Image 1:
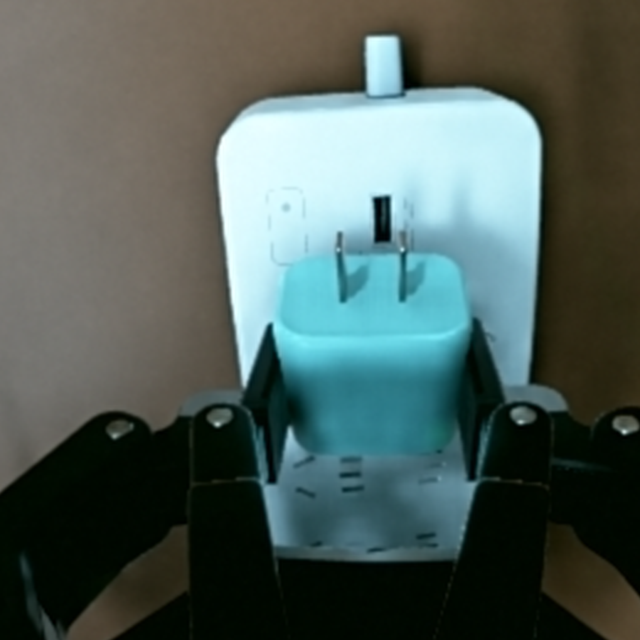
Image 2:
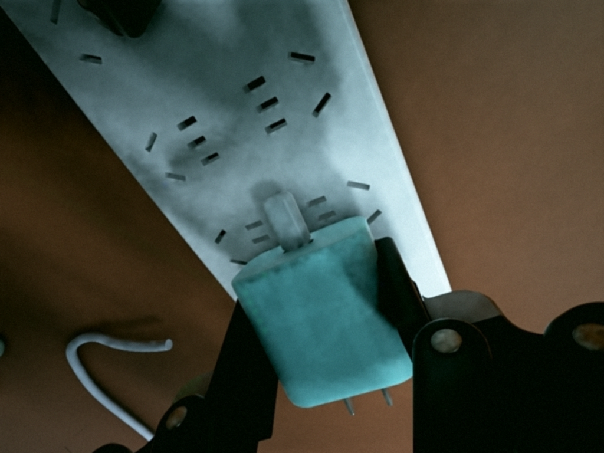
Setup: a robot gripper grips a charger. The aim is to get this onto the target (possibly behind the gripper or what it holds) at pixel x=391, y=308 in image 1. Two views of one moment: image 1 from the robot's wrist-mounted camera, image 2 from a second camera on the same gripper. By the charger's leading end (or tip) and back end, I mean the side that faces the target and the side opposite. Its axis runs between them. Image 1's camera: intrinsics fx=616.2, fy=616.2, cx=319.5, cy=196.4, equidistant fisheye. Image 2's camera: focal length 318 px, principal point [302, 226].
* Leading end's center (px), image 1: [373, 316]
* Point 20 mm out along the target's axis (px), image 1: [403, 341]
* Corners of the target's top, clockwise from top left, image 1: [213, 120], [542, 100], [523, 446], [256, 475]
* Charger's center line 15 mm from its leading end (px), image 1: [373, 360]
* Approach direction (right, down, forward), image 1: [-0.05, -0.23, 0.97]
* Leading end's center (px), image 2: [330, 288]
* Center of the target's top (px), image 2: [313, 264]
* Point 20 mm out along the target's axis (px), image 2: [307, 303]
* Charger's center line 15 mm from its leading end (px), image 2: [326, 308]
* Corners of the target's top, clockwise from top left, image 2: [136, 187], [367, 67], [464, 330], [285, 364]
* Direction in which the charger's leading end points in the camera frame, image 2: [0.16, -0.22, 0.96]
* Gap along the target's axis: 11.9 mm
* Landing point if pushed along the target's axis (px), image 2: [332, 266]
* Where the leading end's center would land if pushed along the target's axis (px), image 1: [368, 298]

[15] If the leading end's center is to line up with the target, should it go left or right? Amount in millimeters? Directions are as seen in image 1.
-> 5.1 mm right

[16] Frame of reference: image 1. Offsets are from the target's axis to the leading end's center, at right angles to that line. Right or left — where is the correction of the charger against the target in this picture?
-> Right

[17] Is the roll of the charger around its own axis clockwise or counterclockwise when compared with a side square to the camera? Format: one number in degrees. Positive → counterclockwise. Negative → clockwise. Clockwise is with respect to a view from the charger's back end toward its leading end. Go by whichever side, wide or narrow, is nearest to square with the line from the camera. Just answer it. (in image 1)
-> 1

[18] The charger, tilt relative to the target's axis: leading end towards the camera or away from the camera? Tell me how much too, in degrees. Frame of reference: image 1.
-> 17° towards

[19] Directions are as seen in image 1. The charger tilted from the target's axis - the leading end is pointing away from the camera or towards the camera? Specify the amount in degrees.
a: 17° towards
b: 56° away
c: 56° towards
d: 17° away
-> a

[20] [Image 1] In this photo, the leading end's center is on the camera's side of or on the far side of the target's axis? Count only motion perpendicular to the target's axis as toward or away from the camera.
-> Camera's side

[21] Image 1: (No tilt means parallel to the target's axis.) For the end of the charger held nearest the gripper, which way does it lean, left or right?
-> left

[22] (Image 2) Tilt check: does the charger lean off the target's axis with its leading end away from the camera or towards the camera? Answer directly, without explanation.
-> Away

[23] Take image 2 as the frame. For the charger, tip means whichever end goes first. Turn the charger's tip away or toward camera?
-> toward
